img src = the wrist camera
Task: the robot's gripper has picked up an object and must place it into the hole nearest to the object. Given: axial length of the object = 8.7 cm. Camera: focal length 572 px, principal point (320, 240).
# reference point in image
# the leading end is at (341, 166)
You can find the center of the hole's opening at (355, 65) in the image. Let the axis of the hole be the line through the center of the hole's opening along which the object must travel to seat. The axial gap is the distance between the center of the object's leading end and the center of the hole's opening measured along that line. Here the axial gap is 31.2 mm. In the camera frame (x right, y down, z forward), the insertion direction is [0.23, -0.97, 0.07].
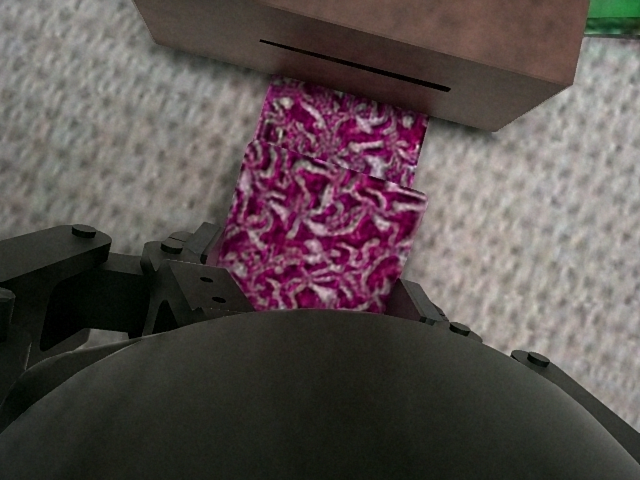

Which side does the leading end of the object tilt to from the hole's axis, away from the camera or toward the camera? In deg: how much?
17° toward
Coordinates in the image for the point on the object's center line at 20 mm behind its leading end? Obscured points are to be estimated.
(321, 229)
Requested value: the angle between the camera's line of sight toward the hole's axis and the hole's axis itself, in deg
69
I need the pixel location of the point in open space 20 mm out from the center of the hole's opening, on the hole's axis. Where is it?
(340, 128)
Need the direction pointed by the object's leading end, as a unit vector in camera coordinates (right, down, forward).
[0.30, -0.93, -0.22]
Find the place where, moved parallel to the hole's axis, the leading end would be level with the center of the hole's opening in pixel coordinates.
(364, 67)
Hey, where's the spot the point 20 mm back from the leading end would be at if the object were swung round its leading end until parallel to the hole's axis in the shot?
(325, 231)
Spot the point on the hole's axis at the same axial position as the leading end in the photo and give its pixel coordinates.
(332, 164)
